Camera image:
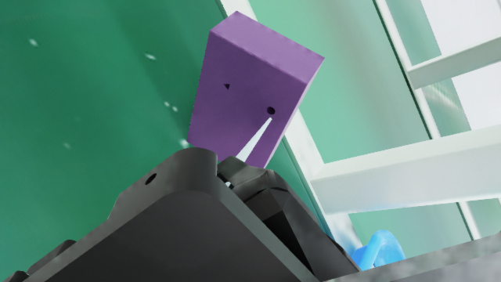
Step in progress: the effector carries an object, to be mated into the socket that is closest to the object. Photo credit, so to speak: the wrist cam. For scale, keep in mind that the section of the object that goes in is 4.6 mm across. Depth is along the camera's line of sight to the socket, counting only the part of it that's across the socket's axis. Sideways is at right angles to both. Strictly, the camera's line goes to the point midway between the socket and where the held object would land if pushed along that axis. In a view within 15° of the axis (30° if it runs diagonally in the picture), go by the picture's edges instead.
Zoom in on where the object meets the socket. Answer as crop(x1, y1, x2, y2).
crop(190, 90, 290, 190)
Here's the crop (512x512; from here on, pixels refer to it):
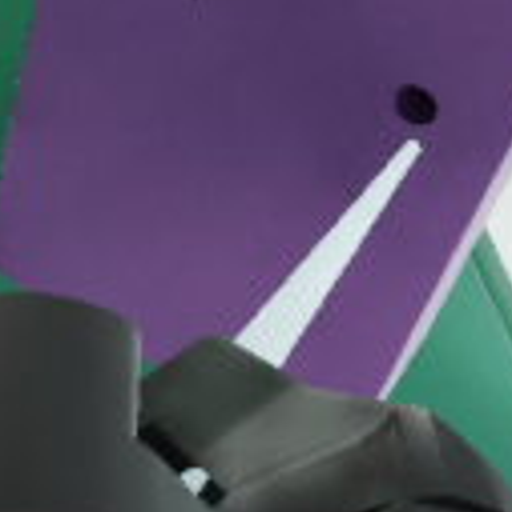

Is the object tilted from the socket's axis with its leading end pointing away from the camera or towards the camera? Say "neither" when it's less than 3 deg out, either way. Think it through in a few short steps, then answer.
If it were straight, the object would be seen about 43° from end-on
It's seen about 58° from end-on
Its tail end leans 58 - 43 = 15° away from the camera, so its leading end points towards the camera
Final answer: towards

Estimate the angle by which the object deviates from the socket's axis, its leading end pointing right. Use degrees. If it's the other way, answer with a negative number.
1

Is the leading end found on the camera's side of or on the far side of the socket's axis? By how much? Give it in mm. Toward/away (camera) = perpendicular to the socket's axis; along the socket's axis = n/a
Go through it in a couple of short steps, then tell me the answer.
Leading end at (414, 145), socket at (415, 105)
Gap along the axis ≈ 10.3 mm
Pushed straight in, it lands at (452, 91)
Its miss has a component of 33.1 px towards the camera
Scale that way ≈ 7.12 px/mm
Offset = 33.1 / 7.12 = 4.6 mm
Final answer: camera's side, 4.6 mm
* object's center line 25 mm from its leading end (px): (279, 324)
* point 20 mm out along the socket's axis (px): (336, 212)
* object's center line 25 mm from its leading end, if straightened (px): (307, 295)
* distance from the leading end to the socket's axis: 5.2 mm
